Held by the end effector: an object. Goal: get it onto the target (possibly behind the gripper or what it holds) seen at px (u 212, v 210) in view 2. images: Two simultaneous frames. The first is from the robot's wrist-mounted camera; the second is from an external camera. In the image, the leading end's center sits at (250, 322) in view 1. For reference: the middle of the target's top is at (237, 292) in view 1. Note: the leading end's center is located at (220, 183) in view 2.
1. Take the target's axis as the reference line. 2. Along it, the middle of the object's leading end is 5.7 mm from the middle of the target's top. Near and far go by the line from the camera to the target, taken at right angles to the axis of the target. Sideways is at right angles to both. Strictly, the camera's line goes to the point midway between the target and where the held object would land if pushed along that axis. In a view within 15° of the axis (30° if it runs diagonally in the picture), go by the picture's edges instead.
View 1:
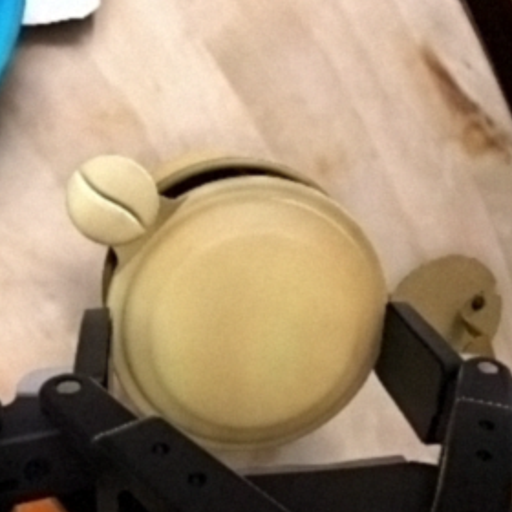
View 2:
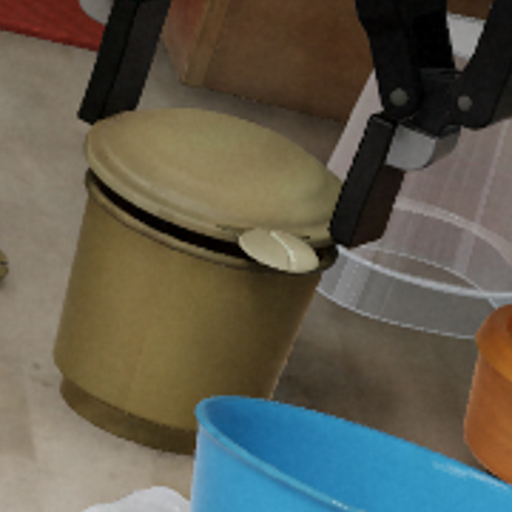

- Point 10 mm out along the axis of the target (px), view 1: (244, 307)
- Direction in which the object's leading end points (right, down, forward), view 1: [0.01, -0.31, 0.95]
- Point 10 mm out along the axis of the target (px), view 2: (223, 175)
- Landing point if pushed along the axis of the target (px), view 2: (213, 203)
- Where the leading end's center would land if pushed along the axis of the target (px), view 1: (246, 313)
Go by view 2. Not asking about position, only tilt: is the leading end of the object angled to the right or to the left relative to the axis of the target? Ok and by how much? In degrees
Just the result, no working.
Right, 1°
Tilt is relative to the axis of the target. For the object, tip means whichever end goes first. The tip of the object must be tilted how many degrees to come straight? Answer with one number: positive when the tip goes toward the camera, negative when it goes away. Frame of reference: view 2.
+5°
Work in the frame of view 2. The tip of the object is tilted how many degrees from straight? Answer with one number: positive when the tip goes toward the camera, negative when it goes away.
-5°
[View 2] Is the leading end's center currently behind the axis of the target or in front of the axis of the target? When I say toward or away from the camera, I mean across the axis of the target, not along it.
Behind
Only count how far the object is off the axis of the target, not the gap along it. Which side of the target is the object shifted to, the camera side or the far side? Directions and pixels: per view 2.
The far side, 7 mm.
